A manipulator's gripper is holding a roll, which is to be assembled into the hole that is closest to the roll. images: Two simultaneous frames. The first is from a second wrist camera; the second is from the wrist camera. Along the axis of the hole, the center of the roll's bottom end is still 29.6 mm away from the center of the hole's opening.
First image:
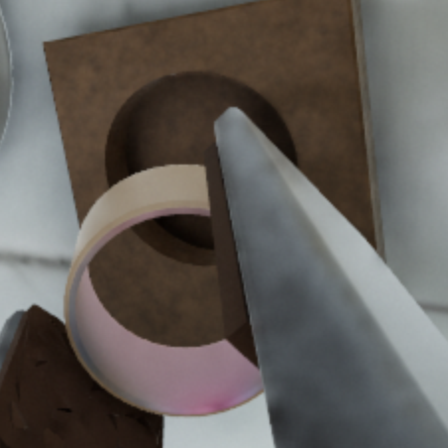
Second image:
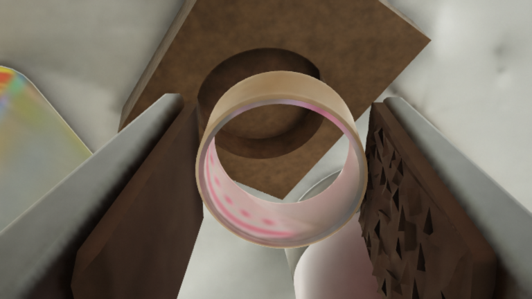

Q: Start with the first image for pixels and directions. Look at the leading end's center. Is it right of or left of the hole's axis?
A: right
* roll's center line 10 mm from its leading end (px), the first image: [184, 291]
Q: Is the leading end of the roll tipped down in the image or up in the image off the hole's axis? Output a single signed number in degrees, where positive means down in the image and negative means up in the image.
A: -4
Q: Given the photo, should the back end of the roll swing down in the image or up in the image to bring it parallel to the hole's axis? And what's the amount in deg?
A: 4° up
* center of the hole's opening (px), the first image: [197, 169]
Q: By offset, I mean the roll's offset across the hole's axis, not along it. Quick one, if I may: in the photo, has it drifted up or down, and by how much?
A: Down, 7.6 mm
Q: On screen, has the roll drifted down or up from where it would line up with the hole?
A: Down
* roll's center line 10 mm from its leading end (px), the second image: [280, 165]
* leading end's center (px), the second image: [280, 145]
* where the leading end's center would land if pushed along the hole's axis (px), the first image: [236, 212]
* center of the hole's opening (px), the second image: [263, 109]
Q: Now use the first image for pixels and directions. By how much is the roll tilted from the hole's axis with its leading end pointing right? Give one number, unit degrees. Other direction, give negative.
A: -19
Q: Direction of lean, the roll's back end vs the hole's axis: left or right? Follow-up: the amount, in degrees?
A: 19° right
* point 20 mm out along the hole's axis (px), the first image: [158, 193]
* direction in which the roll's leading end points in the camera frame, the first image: [0.02, -0.37, 0.93]
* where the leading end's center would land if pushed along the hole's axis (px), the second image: [262, 75]
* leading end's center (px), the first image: [184, 262]
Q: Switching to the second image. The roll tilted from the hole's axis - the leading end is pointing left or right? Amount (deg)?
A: 7° right
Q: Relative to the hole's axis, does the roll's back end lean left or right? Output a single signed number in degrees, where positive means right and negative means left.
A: -7
